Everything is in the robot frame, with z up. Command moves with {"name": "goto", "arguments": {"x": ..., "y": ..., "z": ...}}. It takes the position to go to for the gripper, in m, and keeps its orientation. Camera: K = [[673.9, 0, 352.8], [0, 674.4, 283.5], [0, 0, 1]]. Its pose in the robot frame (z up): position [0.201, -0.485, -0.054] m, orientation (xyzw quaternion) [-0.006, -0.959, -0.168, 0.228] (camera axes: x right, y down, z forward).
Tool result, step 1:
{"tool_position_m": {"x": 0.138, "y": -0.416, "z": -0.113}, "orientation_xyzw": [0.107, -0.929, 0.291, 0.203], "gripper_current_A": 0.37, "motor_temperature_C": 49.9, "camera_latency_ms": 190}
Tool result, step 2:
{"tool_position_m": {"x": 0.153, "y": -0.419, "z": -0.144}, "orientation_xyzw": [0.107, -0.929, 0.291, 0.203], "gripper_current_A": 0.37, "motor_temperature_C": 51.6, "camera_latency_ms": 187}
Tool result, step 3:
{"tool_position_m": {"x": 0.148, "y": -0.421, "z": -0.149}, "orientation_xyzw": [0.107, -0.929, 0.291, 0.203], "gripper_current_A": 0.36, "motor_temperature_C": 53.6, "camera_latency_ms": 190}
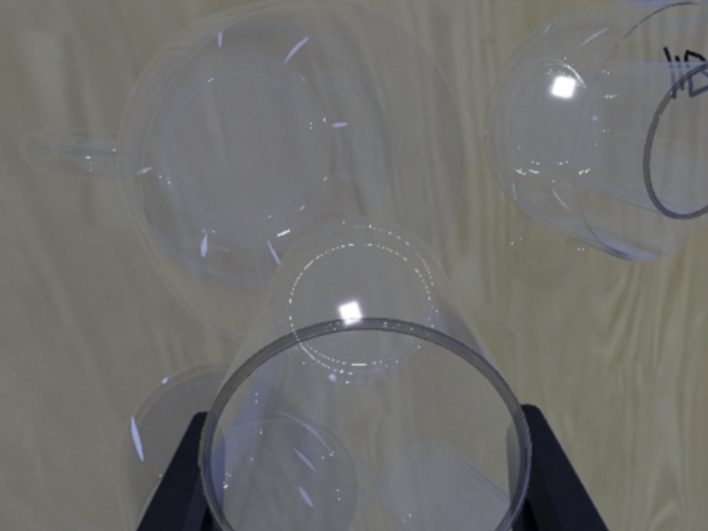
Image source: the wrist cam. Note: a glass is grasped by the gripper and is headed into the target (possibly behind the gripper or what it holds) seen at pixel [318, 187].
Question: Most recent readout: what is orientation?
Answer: [0.107, -0.929, 0.291, 0.203]
